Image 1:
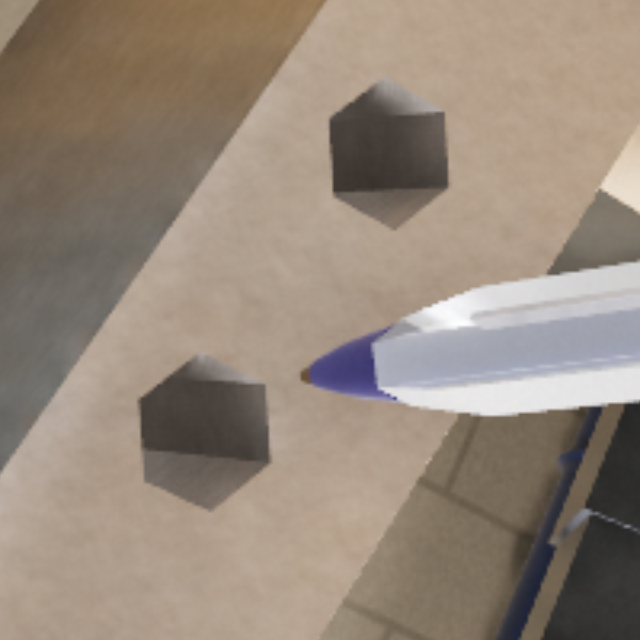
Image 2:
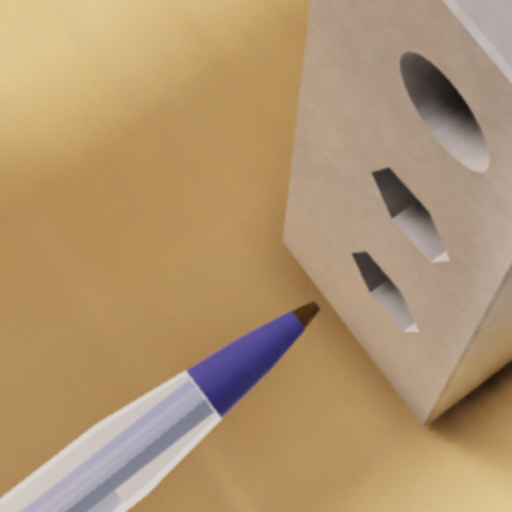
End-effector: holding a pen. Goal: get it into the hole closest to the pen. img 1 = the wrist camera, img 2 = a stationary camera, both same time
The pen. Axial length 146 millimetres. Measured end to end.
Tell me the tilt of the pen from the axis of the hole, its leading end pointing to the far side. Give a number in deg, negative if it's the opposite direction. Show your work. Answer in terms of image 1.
If it were straight, the pen would be seen about 29° from end-on
It's seen about 31° from end-on
Its rear end leans 31 - 29 = 2° to the far side, so its leading end points to the near side
=> -2

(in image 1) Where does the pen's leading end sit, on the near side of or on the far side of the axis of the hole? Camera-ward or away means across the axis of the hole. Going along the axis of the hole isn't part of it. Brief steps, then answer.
Image 1: leading end at (304, 375), hole at (205, 431)
Image 2: leading end at (318, 303), hole at (410, 215)
Let g be the gap along the axis, d the offset away from image 1's camera, and s the offset downward in image 1
s ≈ -4.4 mm
In image 1 it looks 6.3 mm out along the axis: 0.45 g + 0.89 d + 0.02 s = 6.3
In image 2 it looks 11.4 mm out along the axis: 0.96 g + 0.18 d - 0.2 s = 11.4
Solving: g = 10.6 mm, d = 1.8 mm
=> far side

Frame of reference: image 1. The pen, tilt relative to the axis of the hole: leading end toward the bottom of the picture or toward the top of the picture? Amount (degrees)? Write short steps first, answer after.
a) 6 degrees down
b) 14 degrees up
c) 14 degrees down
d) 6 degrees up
Leading end at (304, 375)
30 mm back along its center line: (557, 342)
If it were straight, that would be at (542, 389)
The difference has a component of 47.9 px toward the top of the picture
At about 16.28 px/mm, that's 47.9 / 16.28 = 2.9 mm
Its rear end leans asin(2.9 / 30) = 6° that way, so its leading end points toward the bottom of the picture
=> a
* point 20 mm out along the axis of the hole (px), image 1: (344, 444)
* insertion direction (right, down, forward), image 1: [-0.62, 0.01, 0.78]
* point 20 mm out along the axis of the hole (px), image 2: (229, 344)
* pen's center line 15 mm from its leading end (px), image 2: (185, 408)
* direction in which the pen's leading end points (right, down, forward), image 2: [0.78, -0.58, 0.25]
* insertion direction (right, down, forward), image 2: [0.78, -0.52, 0.33]
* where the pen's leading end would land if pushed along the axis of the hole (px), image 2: (409, 238)
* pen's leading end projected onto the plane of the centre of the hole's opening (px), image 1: (233, 371)

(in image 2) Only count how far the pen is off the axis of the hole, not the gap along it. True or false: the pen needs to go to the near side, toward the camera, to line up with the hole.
True

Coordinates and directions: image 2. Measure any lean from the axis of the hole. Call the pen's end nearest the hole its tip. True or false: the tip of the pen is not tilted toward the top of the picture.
False

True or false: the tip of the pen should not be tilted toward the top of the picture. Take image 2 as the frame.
True
